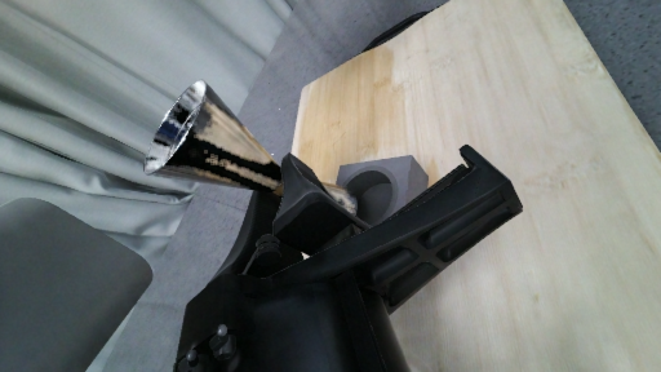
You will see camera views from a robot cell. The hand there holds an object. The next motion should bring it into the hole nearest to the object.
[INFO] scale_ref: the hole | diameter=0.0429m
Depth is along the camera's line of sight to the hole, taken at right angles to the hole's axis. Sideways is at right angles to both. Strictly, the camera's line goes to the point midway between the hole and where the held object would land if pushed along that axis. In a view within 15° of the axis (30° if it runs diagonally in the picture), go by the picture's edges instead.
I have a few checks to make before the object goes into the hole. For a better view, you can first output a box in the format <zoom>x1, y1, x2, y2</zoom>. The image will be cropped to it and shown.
<zoom>140, 50, 460, 370</zoom>
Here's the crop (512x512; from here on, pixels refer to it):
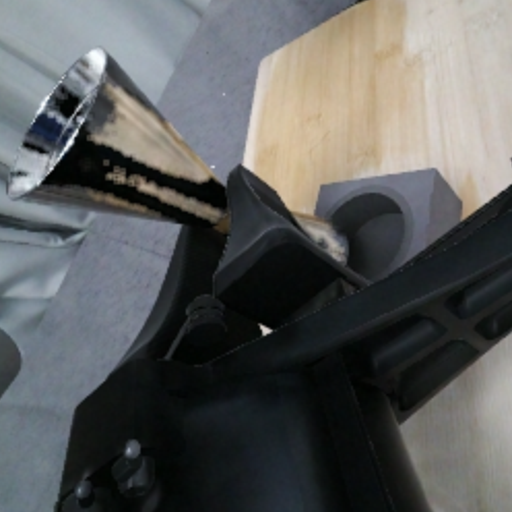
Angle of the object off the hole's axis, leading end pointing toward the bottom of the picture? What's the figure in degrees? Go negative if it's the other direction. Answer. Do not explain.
-2
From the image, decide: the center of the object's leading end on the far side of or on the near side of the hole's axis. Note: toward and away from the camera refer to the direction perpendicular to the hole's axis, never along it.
Far side
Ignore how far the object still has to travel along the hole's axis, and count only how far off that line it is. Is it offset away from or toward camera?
Away
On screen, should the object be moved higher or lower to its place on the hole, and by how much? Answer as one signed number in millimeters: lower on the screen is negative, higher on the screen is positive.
+21.1 mm
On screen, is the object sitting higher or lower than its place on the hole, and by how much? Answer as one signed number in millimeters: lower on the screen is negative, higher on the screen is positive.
-21.1 mm
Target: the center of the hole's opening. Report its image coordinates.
(360, 236)
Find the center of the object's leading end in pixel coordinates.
(309, 259)
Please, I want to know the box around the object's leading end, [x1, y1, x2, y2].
[274, 216, 348, 305]
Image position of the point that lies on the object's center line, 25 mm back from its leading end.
(272, 239)
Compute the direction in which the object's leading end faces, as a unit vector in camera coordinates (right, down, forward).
[0.61, 0.39, 0.69]
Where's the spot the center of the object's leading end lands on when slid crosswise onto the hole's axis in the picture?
(351, 230)
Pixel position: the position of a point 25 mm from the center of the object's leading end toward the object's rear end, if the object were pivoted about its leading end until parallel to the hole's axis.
(273, 237)
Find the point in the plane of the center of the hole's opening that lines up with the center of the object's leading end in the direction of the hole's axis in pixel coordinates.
(318, 264)
